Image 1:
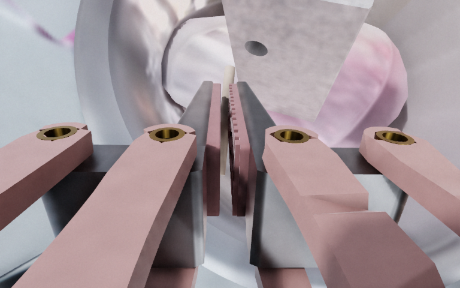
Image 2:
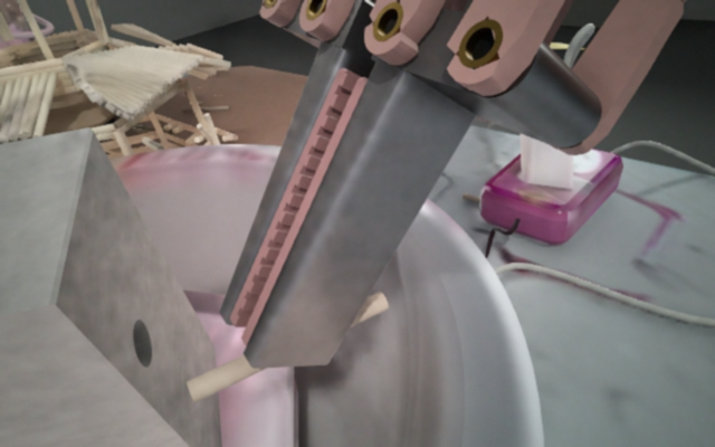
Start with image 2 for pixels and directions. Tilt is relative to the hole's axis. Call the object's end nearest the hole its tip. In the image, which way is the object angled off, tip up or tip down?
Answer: Tip down
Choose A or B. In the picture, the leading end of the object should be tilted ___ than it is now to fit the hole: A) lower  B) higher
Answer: B
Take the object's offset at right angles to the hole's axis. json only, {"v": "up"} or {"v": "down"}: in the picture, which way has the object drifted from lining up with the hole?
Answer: {"v": "down"}
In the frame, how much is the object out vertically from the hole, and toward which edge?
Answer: 12.5 mm, toward the bottom edge
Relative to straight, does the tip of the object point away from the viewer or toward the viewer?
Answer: toward
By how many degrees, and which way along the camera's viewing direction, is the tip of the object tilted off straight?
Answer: 10° toward the camera
